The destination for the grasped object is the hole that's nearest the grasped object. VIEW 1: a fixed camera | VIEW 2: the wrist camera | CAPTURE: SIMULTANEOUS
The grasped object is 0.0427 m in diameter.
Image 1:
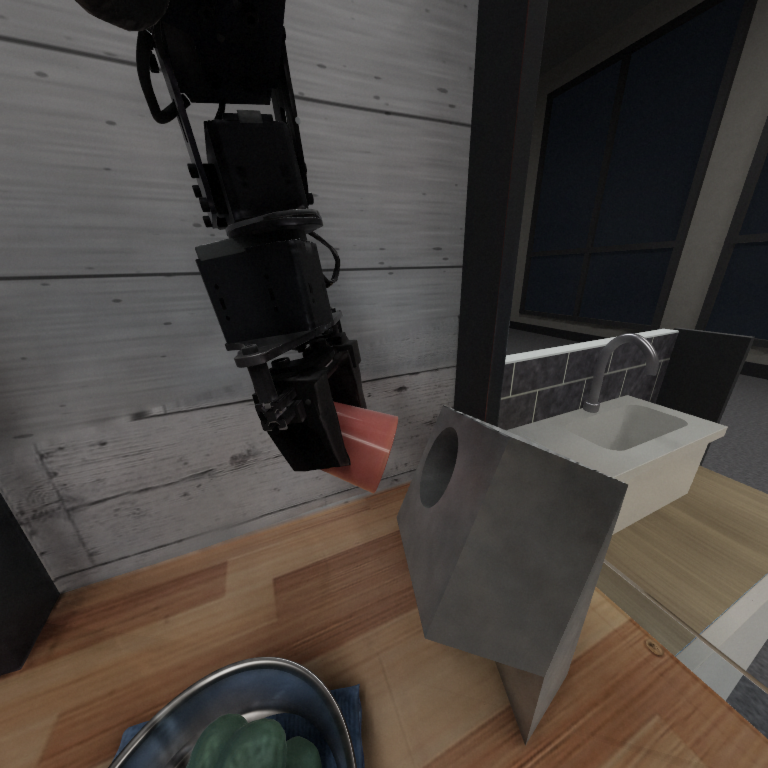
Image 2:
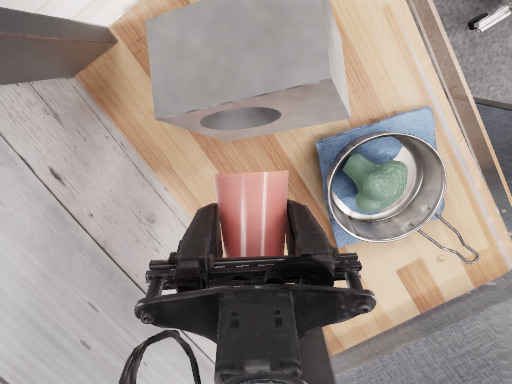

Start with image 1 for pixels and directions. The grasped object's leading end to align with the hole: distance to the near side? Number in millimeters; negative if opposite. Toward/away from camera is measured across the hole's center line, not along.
0
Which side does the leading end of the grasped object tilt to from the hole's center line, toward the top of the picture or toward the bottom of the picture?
up
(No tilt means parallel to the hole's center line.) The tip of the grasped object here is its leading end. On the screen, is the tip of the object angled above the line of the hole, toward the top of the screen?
Yes
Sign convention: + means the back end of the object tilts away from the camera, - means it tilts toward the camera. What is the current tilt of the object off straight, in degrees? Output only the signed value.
+6
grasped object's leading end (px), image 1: (386, 453)
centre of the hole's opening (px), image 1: (437, 465)
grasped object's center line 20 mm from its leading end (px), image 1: (351, 442)
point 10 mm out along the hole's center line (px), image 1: (421, 459)
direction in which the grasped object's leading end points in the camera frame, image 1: [0.95, 0.32, 0.00]
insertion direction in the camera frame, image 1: [0.92, 0.37, 0.09]
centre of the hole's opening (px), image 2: (240, 119)
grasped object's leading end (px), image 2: (251, 172)
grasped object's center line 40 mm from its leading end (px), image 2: (254, 241)
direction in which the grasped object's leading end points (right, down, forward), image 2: [-0.05, -1.00, -0.05]
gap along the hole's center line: 30 mm
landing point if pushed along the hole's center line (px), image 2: (245, 120)
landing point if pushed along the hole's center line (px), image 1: (435, 472)
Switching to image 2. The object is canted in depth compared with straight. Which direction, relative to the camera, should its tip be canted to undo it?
Away from the camera
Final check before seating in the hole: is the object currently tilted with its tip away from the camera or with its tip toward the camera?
It is tilted with its tip 5° toward the camera.
